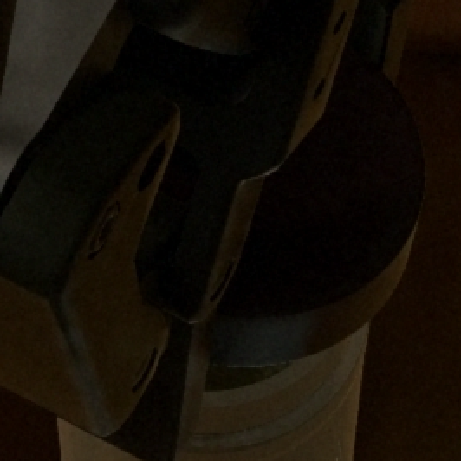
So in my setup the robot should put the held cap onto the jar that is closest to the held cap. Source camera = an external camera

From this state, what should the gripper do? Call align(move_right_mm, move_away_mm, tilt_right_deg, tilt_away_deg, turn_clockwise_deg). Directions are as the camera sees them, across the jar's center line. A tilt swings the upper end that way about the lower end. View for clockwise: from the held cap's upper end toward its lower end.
align(-3.0, 0.2, -7, -11, 0)
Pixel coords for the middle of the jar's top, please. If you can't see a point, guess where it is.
[207, 261]
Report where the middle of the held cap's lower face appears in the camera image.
[230, 210]
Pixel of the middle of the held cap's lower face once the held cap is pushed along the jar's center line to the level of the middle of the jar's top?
[231, 262]
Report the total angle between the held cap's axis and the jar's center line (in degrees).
12.9°
